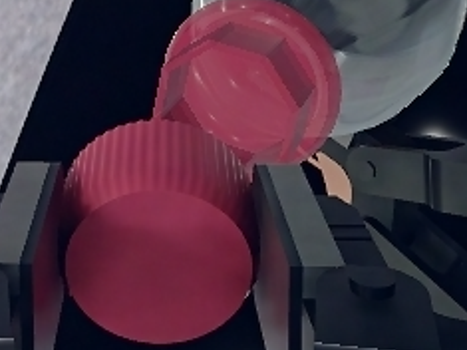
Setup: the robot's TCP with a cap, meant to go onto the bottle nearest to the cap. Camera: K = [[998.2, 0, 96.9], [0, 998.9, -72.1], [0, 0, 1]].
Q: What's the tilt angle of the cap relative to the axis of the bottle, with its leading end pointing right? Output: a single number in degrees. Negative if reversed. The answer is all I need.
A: -19.3
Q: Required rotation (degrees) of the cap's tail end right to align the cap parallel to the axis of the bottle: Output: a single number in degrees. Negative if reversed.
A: -19.3
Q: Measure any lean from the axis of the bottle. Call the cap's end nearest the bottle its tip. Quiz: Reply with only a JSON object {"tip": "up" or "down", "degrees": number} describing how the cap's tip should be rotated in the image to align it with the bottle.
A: {"tip": "down", "degrees": 11.3}
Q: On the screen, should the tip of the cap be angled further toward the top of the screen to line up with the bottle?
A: No
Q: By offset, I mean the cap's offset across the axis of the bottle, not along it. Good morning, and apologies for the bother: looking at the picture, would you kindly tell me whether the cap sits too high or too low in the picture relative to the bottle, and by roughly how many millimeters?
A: Too low, by 12.8 mm
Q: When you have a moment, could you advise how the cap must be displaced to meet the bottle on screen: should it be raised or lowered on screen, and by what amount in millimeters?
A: Raised, 12.8 mm
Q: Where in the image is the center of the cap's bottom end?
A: (157, 202)
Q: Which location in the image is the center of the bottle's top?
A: (223, 114)
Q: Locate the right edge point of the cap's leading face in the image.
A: (253, 198)
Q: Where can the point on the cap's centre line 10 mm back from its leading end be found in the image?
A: (158, 242)
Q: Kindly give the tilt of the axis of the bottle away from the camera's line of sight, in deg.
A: 24.6
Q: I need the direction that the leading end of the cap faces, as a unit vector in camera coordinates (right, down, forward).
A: [0.05, -0.35, 0.94]
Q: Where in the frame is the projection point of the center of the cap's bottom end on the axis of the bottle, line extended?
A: (208, 132)
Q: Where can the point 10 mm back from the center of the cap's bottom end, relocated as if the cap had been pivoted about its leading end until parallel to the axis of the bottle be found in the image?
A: (135, 228)
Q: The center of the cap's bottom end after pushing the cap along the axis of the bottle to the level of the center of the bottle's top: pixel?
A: (174, 181)
